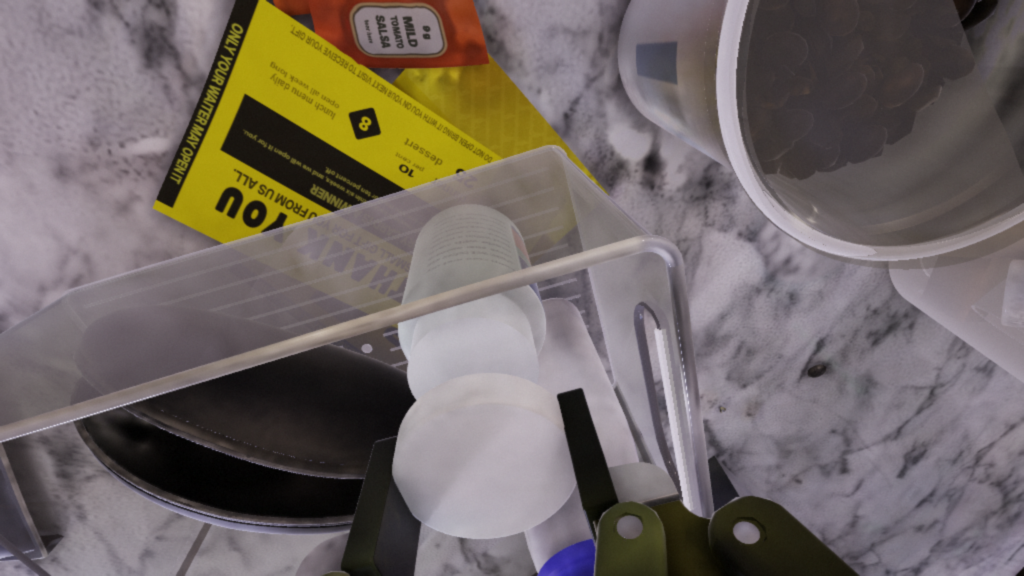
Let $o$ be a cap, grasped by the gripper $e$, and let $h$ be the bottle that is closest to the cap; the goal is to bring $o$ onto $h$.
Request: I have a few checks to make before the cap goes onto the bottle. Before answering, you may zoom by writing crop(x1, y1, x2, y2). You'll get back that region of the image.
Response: crop(300, 266, 610, 576)
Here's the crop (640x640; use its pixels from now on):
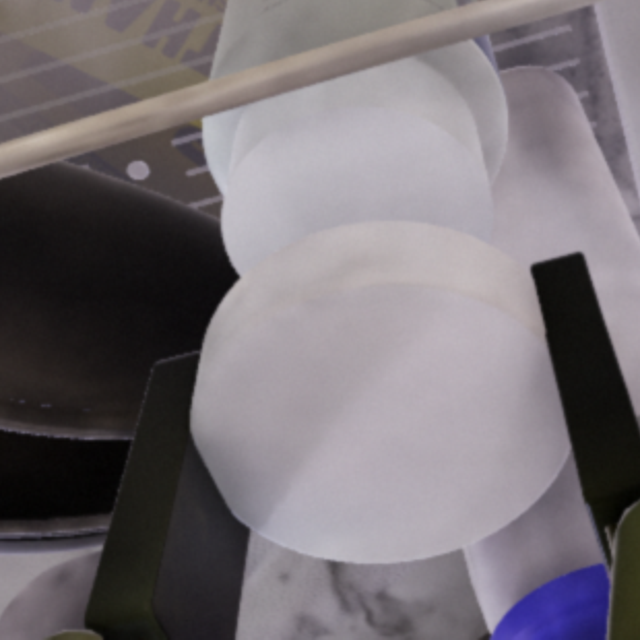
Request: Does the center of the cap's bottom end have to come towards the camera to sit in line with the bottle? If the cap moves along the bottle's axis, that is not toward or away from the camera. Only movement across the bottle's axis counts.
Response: yes
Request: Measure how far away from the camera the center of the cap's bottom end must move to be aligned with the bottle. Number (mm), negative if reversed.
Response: -4.5
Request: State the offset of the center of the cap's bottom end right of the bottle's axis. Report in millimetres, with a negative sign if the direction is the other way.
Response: +2.8
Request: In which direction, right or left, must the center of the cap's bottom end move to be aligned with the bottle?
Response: left
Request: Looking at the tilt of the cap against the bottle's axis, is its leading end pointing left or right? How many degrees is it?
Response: 0°
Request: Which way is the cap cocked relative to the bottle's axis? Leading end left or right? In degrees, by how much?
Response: 0°
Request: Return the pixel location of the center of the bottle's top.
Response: (358, 225)
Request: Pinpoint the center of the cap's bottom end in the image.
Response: (384, 368)
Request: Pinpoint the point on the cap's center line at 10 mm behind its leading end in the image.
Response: (386, 428)
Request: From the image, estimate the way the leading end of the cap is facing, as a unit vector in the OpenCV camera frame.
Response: [-0.08, -0.43, 0.90]
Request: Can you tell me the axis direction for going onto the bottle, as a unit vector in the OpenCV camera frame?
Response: [-0.08, -0.44, 0.90]
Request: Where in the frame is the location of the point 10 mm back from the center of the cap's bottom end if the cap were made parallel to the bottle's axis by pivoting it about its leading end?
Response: (387, 428)
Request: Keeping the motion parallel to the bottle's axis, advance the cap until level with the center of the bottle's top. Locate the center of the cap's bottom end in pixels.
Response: (378, 248)
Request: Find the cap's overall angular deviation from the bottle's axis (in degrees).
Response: 0°
